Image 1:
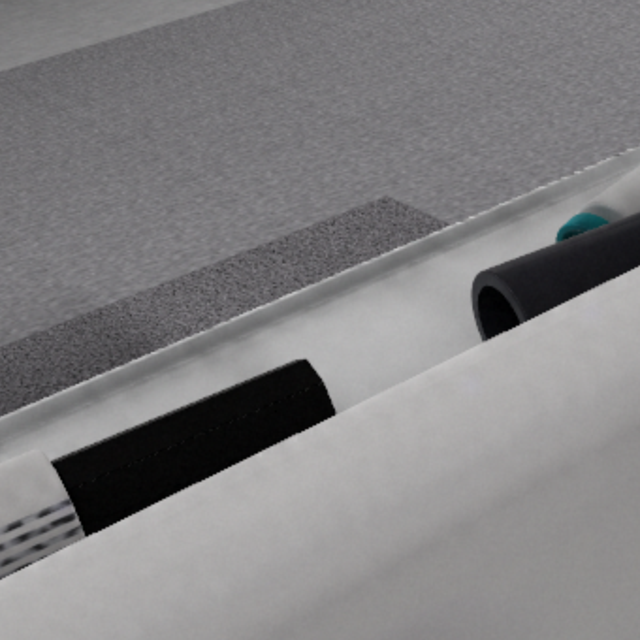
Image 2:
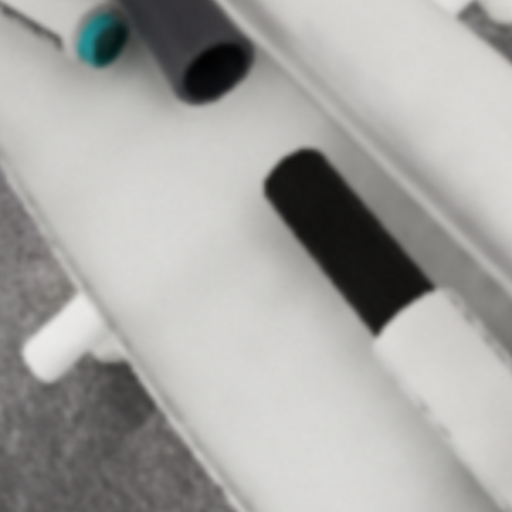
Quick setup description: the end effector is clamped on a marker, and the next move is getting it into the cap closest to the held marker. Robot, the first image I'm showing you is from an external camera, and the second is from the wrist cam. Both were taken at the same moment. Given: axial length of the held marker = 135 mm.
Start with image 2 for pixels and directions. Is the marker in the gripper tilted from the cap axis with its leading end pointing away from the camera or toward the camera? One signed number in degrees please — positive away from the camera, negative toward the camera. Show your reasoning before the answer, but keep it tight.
If it were straight, the marker would be seen about 61° from end-on
It's seen about 60° from end-on
Its rear end leans 61 - 60 = 1° toward the camera, so its leading end points away from the camera
Final answer: 1
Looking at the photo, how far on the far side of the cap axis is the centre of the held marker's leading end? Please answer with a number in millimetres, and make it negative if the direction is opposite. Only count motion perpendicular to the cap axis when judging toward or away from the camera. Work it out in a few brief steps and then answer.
Image 2: leading end at (292, 173), cap at (214, 69)
Image 1: leading end at (316, 398), cap at (504, 329)
Let g be the gap along the axis, d the offset away from image 2's camera, and s the offset to the right in image 2
s ≈ 0.1 mm
In image 2 it looks 25.0 mm out along the axis: 0.79 g + 0.61 d = 25.0
In image 1 it looks -1.4 mm across the axis (down is positive): 0.85 d + 0.52 s = -1.4
Solving: g = 33.0 mm, d = -1.7 mm
Final answer: -1.7
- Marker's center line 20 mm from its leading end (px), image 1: (191, 453)
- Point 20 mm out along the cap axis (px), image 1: (394, 376)
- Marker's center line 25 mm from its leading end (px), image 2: (367, 266)
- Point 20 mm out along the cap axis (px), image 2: (261, 132)
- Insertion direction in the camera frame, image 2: [-0.58, -0.67, 0.46]
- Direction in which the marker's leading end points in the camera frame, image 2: [-0.60, -0.65, 0.46]
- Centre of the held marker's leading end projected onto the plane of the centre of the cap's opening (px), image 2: (211, 65)
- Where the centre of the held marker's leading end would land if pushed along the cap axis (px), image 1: (503, 320)
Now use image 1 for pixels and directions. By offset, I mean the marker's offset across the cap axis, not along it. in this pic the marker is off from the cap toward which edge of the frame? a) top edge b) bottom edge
a
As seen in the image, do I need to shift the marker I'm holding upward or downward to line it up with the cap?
downward
